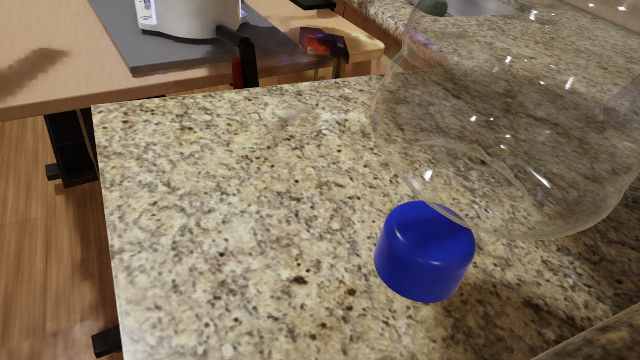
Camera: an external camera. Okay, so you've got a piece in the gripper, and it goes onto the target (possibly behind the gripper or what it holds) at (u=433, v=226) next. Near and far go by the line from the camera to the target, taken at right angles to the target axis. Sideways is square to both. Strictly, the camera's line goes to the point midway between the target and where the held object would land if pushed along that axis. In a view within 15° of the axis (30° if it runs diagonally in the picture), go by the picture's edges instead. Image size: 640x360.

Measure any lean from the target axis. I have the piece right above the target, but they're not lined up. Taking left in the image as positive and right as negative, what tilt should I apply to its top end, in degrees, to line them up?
6°
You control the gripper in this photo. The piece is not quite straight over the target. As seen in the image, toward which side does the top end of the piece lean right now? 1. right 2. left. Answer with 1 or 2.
1
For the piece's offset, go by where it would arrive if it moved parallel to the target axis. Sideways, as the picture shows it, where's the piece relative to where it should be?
Too far right
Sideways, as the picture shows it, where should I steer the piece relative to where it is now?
Further left
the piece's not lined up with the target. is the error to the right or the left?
to the right
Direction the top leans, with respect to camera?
Away from the camera.
